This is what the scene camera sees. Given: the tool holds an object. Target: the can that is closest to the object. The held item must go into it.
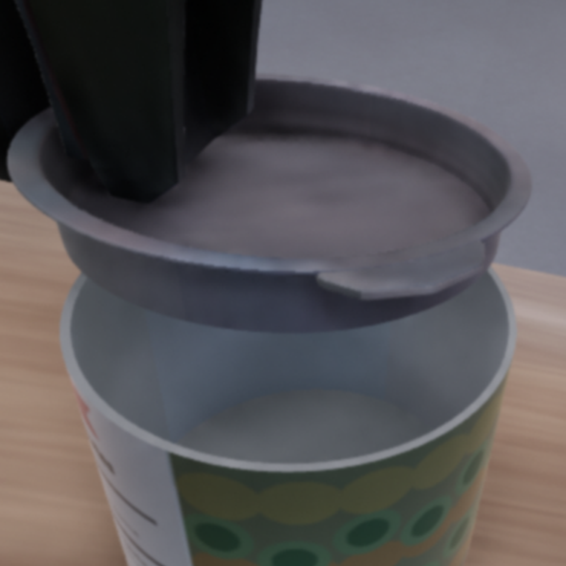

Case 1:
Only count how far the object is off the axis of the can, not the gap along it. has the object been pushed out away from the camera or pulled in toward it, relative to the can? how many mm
pushed out away from the camera, 7.6 mm
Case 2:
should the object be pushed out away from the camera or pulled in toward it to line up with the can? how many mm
pulled in toward the camera, 7.6 mm
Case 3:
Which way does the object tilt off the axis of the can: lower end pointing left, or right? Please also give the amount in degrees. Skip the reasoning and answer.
Right, 0.5°
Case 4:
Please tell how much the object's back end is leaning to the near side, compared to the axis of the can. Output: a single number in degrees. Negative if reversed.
-6.4
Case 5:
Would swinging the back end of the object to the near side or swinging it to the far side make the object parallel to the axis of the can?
Near side
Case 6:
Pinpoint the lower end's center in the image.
(297, 216)
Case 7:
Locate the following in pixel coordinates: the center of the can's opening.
(308, 303)
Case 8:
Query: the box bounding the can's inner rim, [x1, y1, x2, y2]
[72, 195, 509, 462]
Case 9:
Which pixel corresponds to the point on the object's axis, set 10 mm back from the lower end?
(295, 151)
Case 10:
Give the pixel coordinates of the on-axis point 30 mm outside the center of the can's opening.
(305, 115)
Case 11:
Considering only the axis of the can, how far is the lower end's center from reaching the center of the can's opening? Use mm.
10.3 mm
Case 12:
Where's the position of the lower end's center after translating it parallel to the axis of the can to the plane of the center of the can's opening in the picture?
(299, 272)
